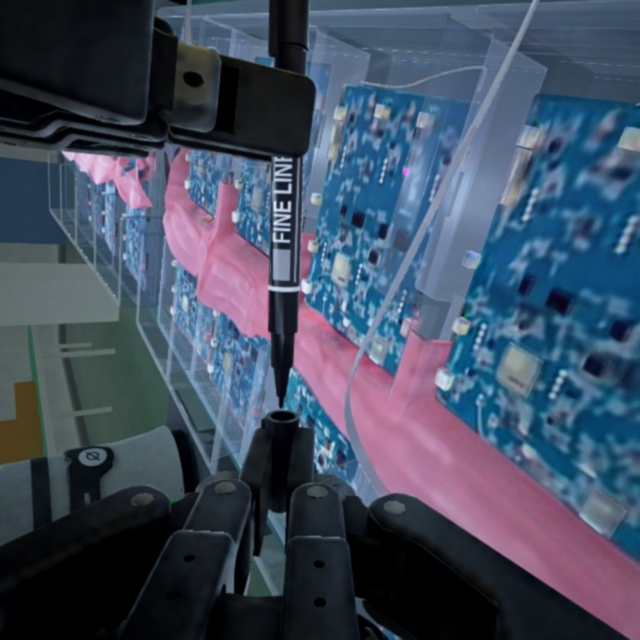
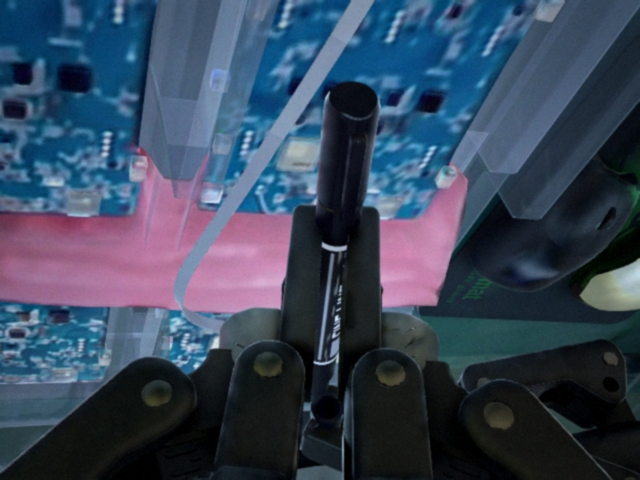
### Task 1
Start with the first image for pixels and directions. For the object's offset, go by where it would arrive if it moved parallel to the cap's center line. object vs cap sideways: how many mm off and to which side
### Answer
0.8 mm, left
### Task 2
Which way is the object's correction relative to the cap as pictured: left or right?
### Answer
Right
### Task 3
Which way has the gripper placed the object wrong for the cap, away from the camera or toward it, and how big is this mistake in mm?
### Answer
Away from the camera, 4.4 mm.
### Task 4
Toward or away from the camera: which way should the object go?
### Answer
Toward the camera
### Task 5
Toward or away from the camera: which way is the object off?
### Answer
Away from the camera
